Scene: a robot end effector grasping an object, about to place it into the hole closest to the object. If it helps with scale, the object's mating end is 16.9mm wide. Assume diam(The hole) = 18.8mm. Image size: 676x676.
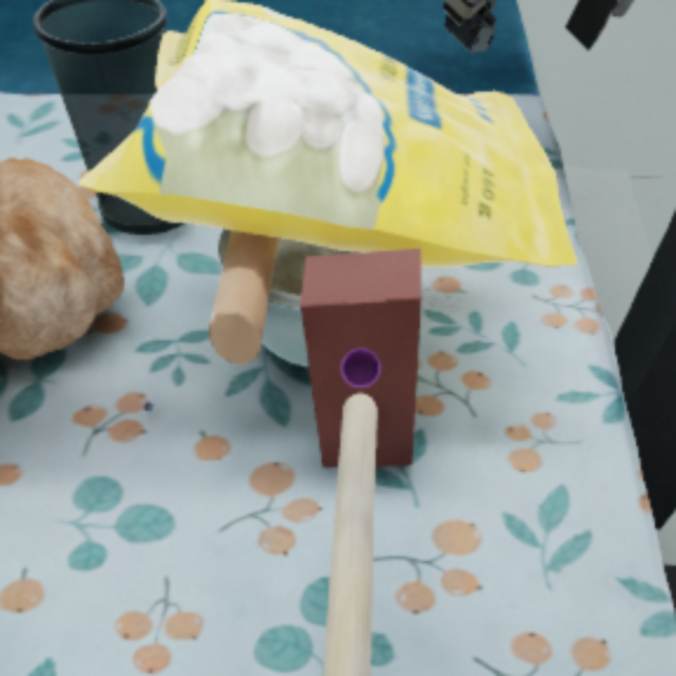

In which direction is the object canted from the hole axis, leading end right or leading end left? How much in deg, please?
0°

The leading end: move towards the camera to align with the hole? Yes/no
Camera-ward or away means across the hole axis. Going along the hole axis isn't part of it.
no

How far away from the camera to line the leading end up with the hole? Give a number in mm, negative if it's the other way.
4.5

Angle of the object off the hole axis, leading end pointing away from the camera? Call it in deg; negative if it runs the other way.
8

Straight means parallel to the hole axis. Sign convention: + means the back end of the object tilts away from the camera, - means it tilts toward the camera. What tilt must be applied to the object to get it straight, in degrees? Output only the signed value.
+8
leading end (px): (360, 410)
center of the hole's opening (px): (360, 368)
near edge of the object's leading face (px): (361, 392)
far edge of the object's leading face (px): (359, 427)
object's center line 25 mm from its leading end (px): (358, 440)
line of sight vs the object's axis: 30°
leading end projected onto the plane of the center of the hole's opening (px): (362, 360)
